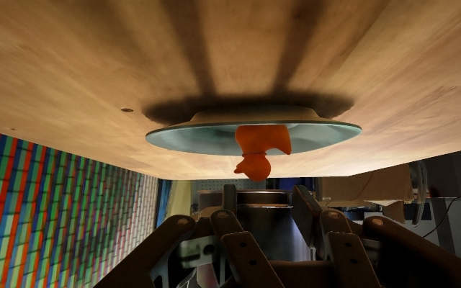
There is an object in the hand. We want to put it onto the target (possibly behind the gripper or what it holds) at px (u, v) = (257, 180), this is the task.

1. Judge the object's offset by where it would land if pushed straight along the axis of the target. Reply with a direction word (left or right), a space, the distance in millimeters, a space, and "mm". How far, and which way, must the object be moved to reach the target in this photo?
right 4.3 mm
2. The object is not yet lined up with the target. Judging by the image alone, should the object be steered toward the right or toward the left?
Toward the right
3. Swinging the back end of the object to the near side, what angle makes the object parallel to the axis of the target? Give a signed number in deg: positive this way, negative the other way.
-0.4
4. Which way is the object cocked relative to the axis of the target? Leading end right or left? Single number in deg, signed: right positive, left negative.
1.3
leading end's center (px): [253, 191]
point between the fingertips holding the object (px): [262, 197]
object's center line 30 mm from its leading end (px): [253, 228]
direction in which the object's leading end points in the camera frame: [0.00, -0.98, 0.22]
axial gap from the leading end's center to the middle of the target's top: 9.6 mm
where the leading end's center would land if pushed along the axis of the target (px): [252, 180]
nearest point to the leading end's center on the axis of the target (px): [258, 191]
